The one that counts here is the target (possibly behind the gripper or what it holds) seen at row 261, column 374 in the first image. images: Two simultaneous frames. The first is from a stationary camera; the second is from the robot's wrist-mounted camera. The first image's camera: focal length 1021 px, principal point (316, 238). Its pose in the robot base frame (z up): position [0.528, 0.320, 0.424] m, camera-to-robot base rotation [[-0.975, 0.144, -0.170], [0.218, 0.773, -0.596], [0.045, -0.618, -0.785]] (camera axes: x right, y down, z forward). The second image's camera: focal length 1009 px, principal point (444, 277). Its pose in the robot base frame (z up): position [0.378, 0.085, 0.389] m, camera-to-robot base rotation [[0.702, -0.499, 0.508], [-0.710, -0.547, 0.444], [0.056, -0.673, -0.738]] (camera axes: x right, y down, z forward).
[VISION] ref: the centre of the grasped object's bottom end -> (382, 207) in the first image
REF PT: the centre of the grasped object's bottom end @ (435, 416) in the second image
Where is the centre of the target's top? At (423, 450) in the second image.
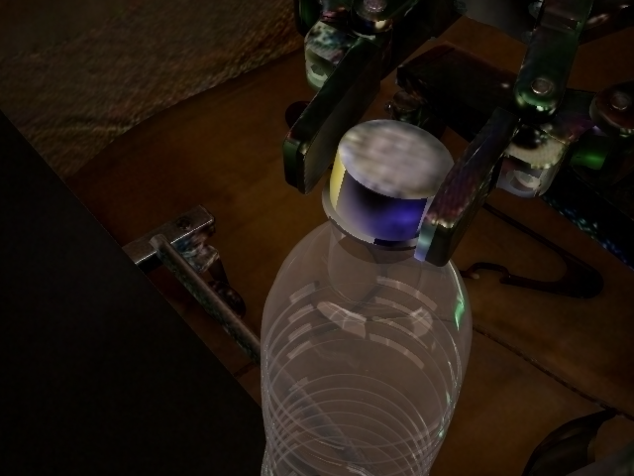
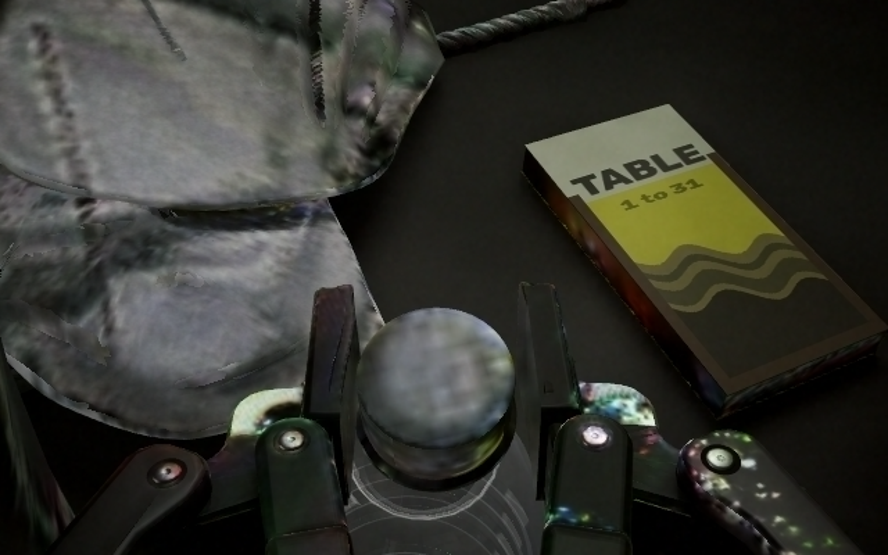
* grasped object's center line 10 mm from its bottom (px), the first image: (391, 179)
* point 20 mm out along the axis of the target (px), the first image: (381, 214)
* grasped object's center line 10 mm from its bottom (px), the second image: (435, 393)
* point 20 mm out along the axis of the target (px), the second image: (427, 395)
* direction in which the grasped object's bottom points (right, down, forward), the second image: [0.00, 0.54, 0.84]
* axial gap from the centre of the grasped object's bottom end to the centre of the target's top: 1.80 cm
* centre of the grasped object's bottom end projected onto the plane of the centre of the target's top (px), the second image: (431, 464)
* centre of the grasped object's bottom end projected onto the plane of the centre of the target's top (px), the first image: (375, 250)
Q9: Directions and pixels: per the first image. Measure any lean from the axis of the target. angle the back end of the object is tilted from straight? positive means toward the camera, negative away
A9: -7°
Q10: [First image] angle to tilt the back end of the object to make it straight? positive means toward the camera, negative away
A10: +7°
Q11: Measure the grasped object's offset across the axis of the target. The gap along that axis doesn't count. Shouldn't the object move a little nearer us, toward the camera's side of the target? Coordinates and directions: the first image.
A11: Yes
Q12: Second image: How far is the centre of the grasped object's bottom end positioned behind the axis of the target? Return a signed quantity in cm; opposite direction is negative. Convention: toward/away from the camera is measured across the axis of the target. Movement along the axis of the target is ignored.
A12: -0.34
